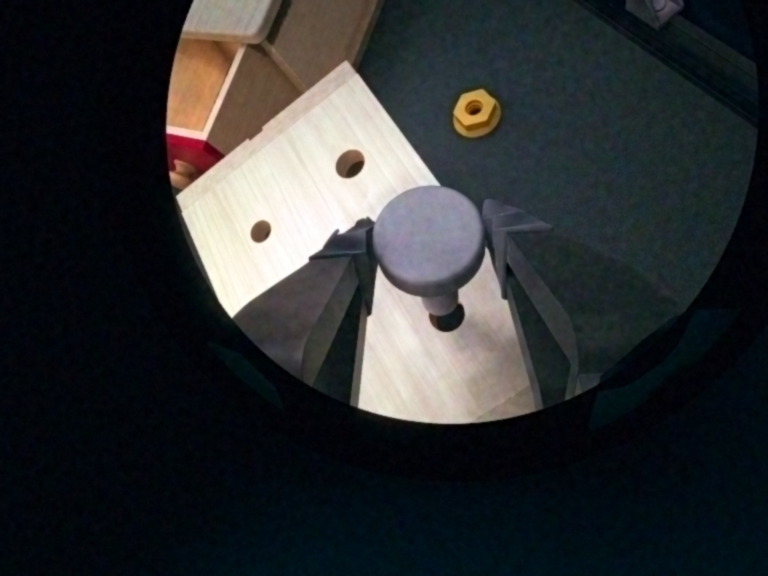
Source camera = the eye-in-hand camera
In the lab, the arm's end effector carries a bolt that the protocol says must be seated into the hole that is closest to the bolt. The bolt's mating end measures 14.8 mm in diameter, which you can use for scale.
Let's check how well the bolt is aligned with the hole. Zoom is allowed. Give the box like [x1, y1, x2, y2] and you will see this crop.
[350, 240, 500, 390]
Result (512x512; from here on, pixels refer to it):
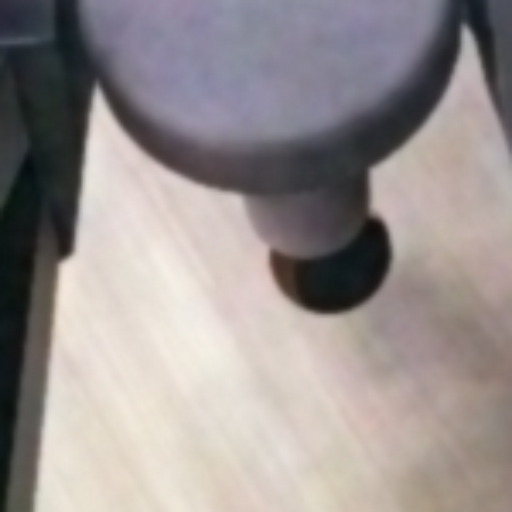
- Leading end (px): (307, 200)
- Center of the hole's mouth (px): (330, 252)
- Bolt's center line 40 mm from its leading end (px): (278, 48)
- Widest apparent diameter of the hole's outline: 124 px
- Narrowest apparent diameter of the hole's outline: 118 px
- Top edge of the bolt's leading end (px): (306, 143)
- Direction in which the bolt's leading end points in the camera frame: [0.17, 0.38, 0.91]
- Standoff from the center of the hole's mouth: 19.1 mm
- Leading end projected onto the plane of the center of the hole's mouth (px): (345, 236)
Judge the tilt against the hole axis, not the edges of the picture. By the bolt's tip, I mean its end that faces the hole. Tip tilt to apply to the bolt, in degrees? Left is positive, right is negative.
-11°
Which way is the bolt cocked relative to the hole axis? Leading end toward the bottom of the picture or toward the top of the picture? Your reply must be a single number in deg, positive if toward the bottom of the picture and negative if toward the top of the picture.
7
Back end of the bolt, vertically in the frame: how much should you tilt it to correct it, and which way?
7°, down
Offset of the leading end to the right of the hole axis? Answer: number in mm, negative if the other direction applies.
2.1
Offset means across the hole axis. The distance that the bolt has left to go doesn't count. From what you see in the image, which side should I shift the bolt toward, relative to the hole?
The left
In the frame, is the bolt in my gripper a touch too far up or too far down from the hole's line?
up
